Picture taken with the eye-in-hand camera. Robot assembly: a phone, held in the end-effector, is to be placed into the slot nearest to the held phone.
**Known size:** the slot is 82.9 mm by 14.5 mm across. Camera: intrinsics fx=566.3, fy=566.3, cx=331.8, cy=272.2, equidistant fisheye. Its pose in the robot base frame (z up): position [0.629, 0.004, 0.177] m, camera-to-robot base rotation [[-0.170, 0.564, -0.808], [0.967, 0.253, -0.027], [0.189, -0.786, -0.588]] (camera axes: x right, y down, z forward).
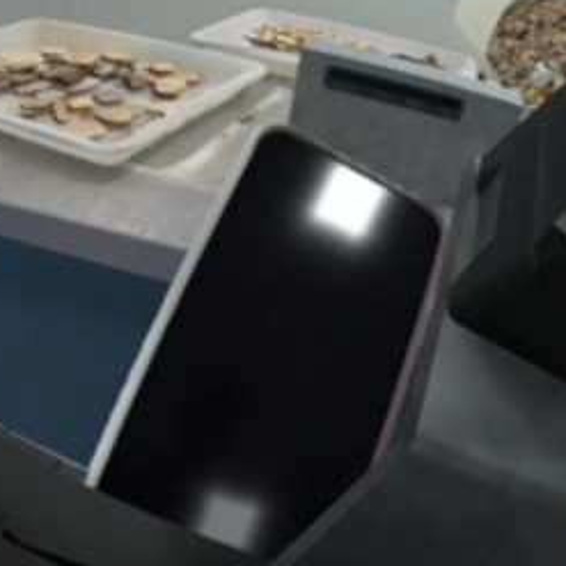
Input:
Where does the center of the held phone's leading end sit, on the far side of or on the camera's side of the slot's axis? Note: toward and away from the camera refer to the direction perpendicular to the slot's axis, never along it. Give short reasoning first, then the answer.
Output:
Leading end at [358, 171], slot at [394, 93]
Gap along the axis ≈ 133.7 mm
Pushed straight in, it lands at [388, 76]
Its miss has a component of 14.2 px towards the camera
Scale that way ≈ 1.65 px/mm
Offset = 14.2 / 1.65 = 8.6 mm
Answer: Camera's side

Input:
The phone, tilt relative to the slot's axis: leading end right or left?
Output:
Right

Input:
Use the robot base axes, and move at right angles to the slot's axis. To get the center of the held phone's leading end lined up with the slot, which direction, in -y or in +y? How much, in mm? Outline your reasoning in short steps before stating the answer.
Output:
Move right ≈ 5.5 mm, along [0.00, 1.00, -0.03]
Move away from the camera ≈ 8.6 mm, along [0.00, -0.03, -1.00]
y: 5.5 × 1.0 + 8.6 × -0.03 = 5.2 mm
Answer: 5.2 mm +y

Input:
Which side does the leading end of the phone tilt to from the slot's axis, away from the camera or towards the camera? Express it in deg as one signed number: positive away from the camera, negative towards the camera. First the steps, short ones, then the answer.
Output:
If it were straight, the phone would be seen about 26° from end-on
It's seen about 55° from end-on
Its back end leans 55 - 26 = 29° away from the camera, so its leading end points towards the camera
Answer: -29

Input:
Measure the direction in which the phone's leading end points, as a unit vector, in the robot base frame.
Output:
[-0.87, 0.09, 0.49]

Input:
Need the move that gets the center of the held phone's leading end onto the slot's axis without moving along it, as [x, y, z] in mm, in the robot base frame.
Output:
[0.0, 5.3, -8.8]

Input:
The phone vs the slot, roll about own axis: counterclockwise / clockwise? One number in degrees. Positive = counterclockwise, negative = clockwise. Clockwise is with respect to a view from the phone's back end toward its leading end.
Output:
-20

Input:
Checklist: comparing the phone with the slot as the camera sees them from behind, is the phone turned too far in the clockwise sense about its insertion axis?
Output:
Yes

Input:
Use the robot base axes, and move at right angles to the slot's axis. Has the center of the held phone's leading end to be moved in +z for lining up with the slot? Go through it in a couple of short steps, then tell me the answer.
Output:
Move right ≈ 5.5 mm, along [0.00, 1.00, -0.03]
Move away from the camera ≈ 8.6 mm, along [0.00, -0.03, -1.00]
z: 5.5 × -0.03 + 8.6 × -1.0 = -8.8 mm
Answer: No
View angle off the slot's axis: 17°
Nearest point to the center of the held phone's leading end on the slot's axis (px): [367, 196]
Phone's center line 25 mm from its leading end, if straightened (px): [348, 204]
